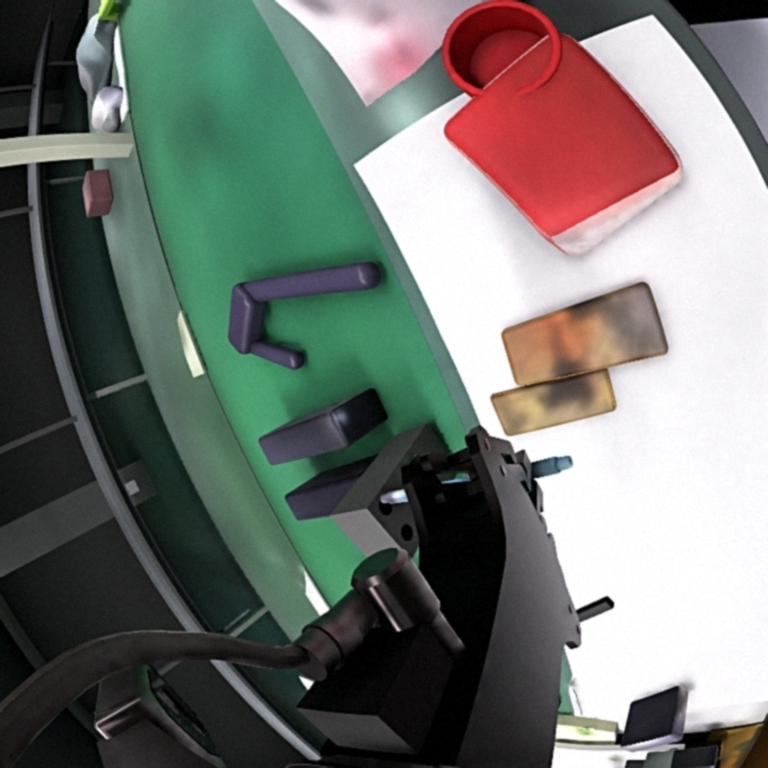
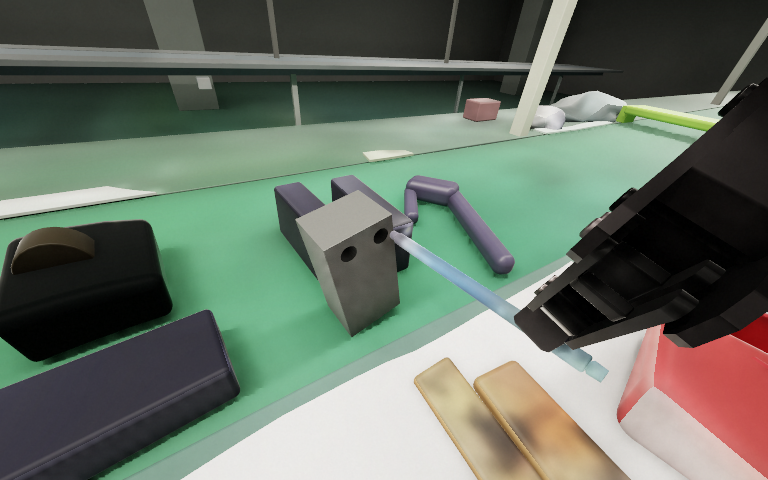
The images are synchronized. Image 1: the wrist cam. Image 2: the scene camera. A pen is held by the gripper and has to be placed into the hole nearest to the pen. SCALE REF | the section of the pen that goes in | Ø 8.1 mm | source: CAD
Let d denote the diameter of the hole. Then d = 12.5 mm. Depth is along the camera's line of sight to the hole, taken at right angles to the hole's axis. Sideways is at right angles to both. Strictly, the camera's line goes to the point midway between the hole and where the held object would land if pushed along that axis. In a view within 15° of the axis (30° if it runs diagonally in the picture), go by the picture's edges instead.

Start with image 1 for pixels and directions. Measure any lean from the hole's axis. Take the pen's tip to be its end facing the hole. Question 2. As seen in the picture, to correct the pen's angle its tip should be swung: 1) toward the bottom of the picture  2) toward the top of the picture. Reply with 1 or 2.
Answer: 1
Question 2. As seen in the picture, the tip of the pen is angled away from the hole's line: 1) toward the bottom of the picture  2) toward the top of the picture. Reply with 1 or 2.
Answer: 2
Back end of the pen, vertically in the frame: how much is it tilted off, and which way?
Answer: 3.0°, down
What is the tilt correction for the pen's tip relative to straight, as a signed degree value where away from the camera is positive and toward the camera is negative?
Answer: -4.7°
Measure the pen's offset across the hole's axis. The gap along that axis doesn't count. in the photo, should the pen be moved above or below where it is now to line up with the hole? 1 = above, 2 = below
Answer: 2
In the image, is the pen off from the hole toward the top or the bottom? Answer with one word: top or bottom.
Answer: top
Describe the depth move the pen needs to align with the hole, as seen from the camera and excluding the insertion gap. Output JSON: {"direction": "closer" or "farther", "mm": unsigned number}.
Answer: {"direction": "farther", "mm": 4}
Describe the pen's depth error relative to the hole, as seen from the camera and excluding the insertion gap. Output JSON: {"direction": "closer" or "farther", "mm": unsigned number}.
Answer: {"direction": "closer", "mm": 4}
